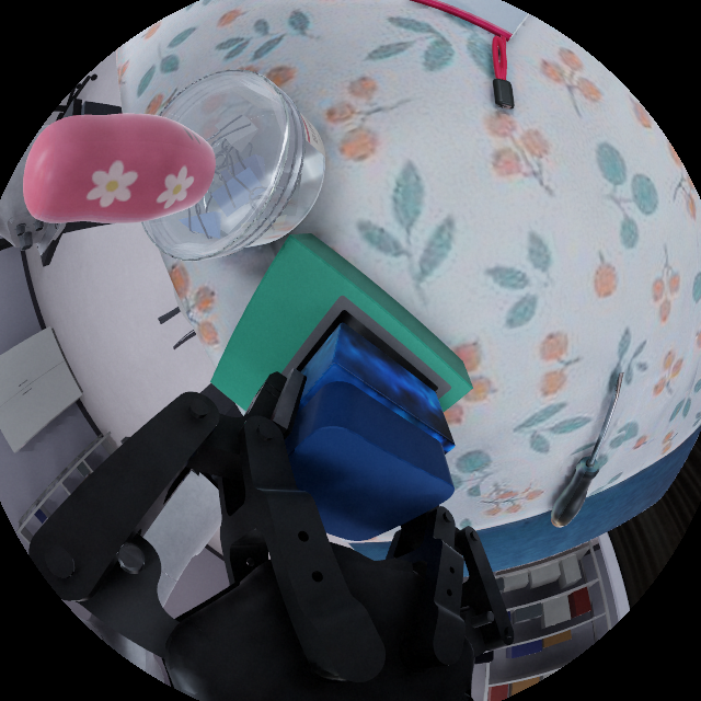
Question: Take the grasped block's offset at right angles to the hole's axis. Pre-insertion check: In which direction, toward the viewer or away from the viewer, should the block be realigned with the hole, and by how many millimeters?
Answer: Toward the viewer, 2.5 mm
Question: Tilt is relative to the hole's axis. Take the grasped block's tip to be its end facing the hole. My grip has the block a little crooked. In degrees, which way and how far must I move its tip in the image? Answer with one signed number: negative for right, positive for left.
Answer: -8.5°
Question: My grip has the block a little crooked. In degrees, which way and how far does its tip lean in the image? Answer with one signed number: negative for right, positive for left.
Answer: 8.5°
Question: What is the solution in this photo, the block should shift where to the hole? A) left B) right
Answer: A
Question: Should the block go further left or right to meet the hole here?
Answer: left
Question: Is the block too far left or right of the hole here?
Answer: right
